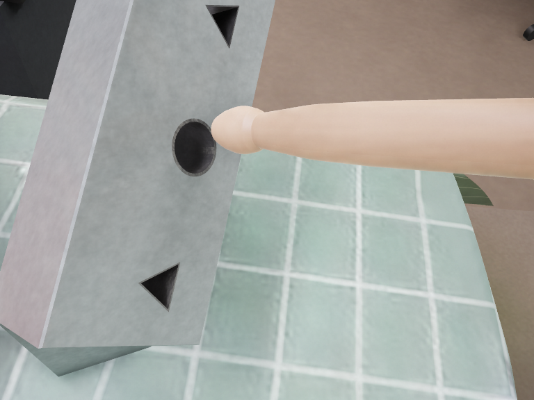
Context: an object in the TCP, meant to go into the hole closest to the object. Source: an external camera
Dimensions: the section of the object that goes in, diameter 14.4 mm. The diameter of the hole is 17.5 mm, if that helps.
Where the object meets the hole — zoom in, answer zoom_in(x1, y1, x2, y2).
zoom_in(110, 40, 340, 270)
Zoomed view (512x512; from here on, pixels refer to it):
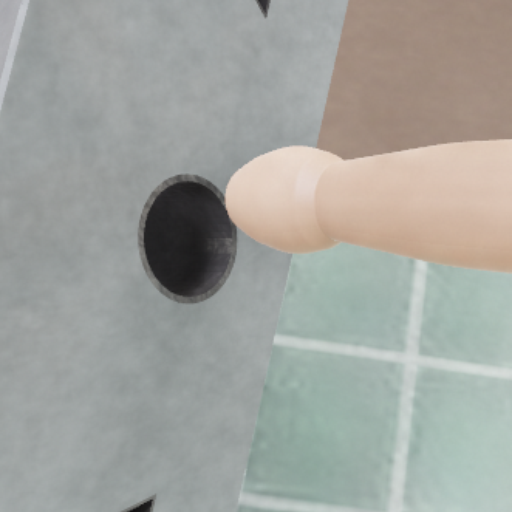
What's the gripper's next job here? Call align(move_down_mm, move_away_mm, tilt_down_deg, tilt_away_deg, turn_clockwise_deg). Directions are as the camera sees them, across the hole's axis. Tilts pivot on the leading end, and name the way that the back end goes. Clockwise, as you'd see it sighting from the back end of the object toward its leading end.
align(5.8, 1.3, -3, -1, 0)
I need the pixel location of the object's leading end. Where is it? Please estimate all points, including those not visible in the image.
[241, 198]
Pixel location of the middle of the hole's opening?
[190, 239]
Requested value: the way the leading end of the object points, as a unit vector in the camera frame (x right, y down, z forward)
[-0.77, -0.12, 0.62]
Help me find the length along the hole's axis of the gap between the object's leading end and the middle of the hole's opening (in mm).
12.9 mm
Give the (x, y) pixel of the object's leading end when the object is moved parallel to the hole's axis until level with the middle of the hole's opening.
[181, 200]
